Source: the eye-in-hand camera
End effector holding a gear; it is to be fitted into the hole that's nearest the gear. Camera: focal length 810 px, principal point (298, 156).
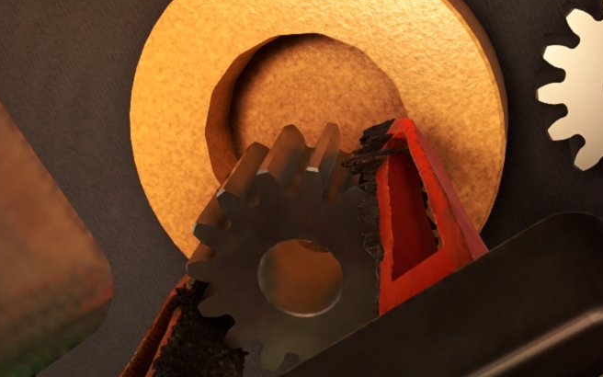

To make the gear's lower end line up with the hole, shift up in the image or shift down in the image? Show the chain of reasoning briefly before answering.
Leading end at (321, 219), hole at (305, 140)
Gap along the axis ≈ 14.7 mm
Pushed straight in, it lands at (337, 198)
Its miss has a component of 55.7 px down in the image
Scale that way ≈ 4.34 px/mm
Offset = 55.7 / 4.34 = 12.8 mm
=> up

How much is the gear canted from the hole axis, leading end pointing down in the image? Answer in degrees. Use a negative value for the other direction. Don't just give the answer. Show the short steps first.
Leading end at (321, 219)
20 mm back along its center line: (305, 264)
If it were straight, that would be at (294, 253)
The difference has a component of 10.7 px down in the image
At about 5.11 px/mm, that's 10.7 / 5.11 = 2.1 mm
Its back end leans asin(2.1 / 20) = 6° that way, so its leading end points up in the image
=> -6

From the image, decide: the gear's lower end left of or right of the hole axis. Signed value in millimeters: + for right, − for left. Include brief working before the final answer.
Leading end at (321, 219), hole at (305, 140)
Gap along the axis ≈ 14.7 mm
Pushed straight in, it lands at (337, 198)
Its miss has a component of 32.5 px right
Scale that way ≈ 4.38 px/mm
Offset = 32.5 / 4.38 = 7.4 mm
=> 7.4

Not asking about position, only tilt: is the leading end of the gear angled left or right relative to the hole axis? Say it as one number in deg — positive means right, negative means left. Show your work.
Leading end at (321, 219)
20 mm back along its center line: (305, 264)
If it were straight, that would be at (294, 253)
The difference has a component of 10.7 px right
At about 5.29 px/mm, that's 10.7 / 5.29 = 2.0 mm
Its back end leans asin(2.0 / 20) = 6° that way, so its leading end points left
=> -6

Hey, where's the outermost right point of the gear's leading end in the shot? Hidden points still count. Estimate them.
(425, 223)

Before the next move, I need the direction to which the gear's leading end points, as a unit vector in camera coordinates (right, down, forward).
[0.17, -0.35, 0.92]

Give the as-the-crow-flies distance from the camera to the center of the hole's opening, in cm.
17.9 cm

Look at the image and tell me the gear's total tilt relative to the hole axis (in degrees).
8
